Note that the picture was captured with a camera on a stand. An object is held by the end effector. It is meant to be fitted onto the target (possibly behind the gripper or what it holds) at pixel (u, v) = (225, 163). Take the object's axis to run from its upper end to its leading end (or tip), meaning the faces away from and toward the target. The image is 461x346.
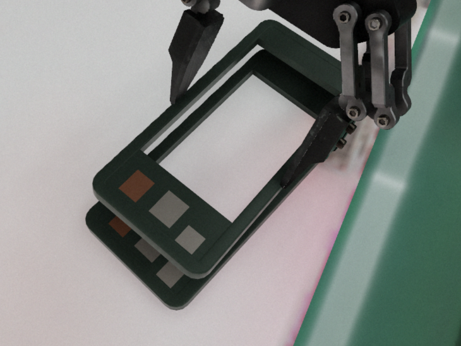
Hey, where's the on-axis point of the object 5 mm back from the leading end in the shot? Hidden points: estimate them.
[238, 130]
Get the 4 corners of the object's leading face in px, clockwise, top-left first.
[85, 189], [266, 21], [368, 87], [198, 286]
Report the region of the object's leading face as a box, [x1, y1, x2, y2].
[85, 21, 368, 286]
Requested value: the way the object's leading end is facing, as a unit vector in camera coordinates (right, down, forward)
[-0.06, 0.57, 0.82]
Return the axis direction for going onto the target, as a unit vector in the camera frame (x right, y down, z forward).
[0.06, 0.51, 0.86]
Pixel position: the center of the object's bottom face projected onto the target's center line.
[226, 148]
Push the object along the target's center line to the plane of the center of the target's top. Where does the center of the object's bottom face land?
[236, 150]
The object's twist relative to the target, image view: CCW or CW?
CCW
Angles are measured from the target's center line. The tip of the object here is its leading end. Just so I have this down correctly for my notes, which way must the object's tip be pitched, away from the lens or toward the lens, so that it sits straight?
Away
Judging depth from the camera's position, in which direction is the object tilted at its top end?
Away from the camera's position
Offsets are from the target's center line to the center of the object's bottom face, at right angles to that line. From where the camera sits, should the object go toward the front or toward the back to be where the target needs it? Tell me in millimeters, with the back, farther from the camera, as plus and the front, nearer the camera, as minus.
-8.8 mm
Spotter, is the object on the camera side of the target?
No
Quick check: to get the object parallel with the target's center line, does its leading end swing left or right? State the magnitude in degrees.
7° right
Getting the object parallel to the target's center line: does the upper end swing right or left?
left
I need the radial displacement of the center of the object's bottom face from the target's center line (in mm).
10.5
